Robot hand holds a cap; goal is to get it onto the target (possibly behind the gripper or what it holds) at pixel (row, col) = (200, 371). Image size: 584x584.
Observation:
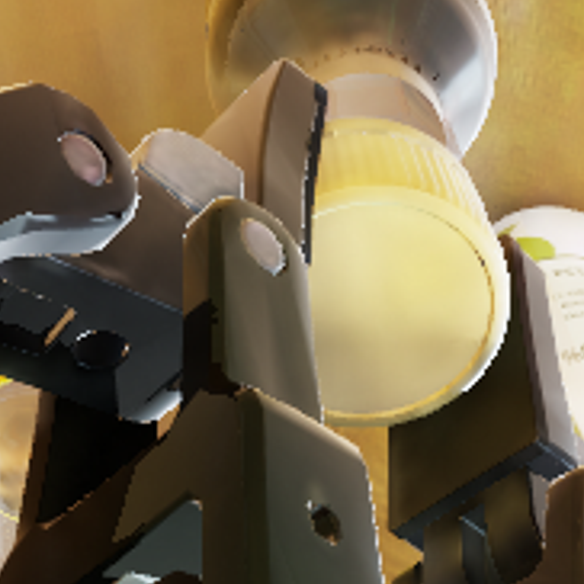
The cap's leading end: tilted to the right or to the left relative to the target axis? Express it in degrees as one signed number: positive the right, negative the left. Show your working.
Leading end at (351, 237)
20 mm back along its center line: (366, 316)
If it were straight, that would be at (362, 317)
The difference has a component of 4.4 px to the right
At about 8.93 px/mm, that's 4.4 / 8.93 = 0.5 mm
Its rear end leans asin(0.5 / 20) = 1° that way, so its leading end points to the left
Answer: -1
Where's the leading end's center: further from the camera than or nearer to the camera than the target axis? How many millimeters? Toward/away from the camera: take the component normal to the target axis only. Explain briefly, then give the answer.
Leading end at (351, 237), target at (371, 200)
Gap along the axis ≈ 15.2 mm
Pushed straight on, it lands at (344, 188)
Its miss has a component of 16.2 px nearer to the camera
Scale that way ≈ 6.38 px/mm
Offset = 16.2 / 6.38 = 2.5 mm
Answer: 2.5 mm nearer
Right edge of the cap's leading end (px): (482, 215)
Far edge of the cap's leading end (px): (370, 347)
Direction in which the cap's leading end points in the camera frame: [0.03, -0.38, 0.93]
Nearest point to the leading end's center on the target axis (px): (381, 250)
